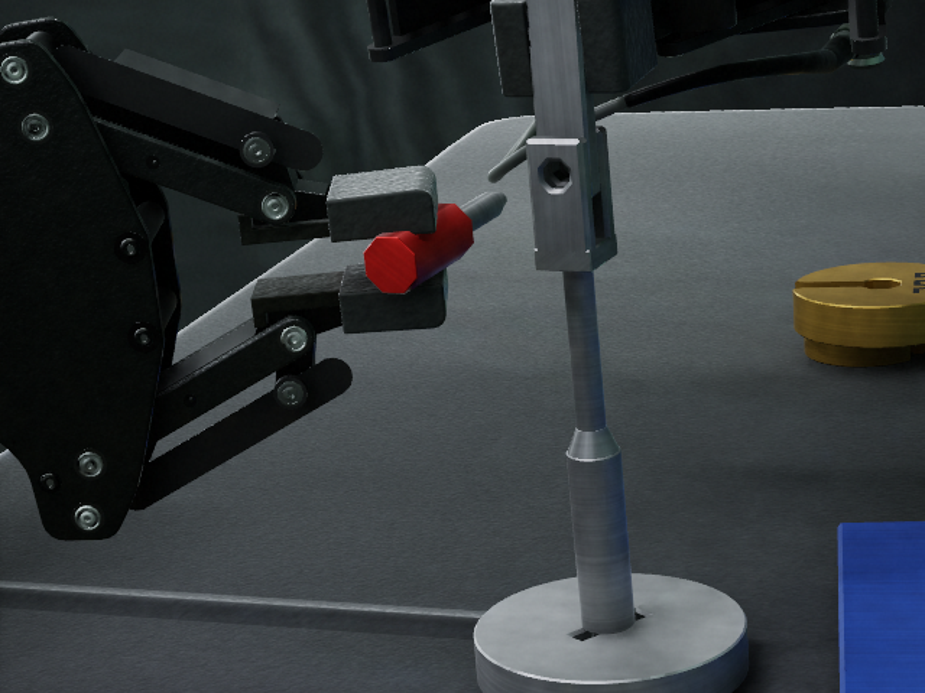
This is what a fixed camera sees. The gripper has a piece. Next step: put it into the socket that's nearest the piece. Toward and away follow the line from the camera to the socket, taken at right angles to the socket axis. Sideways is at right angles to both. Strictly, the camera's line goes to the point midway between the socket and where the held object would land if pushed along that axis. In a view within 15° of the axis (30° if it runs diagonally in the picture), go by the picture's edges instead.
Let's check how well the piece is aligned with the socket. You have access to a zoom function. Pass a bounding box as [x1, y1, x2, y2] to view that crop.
[430, 110, 610, 290]
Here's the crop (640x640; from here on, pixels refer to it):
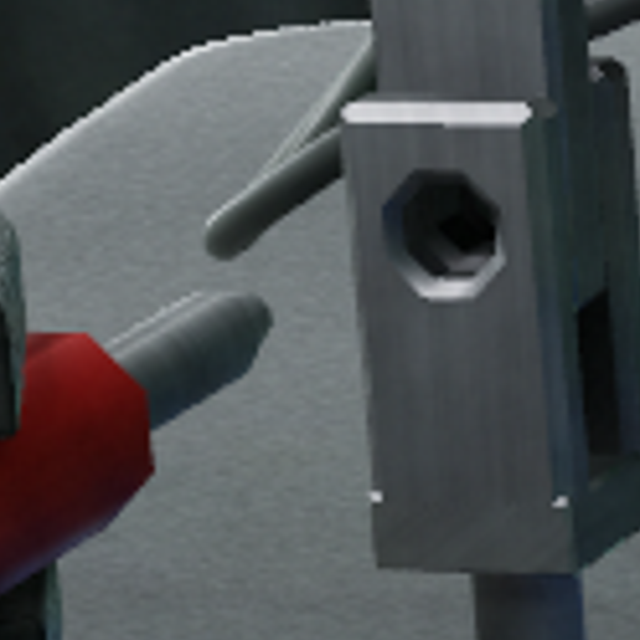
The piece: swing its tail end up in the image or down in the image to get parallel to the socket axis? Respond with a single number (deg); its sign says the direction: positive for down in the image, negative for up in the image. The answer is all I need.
-1
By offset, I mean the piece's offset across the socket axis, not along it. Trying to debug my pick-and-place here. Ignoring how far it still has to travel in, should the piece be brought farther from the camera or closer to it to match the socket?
Closer
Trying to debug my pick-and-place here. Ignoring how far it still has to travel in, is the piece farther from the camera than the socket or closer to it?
Farther
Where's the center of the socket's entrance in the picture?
(444, 233)
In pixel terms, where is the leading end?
(250, 315)
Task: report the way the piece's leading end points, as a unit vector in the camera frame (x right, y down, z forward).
[0.44, -0.31, 0.84]
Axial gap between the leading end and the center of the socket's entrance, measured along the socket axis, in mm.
16.9 mm
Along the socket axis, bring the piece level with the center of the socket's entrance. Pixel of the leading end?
(390, 237)
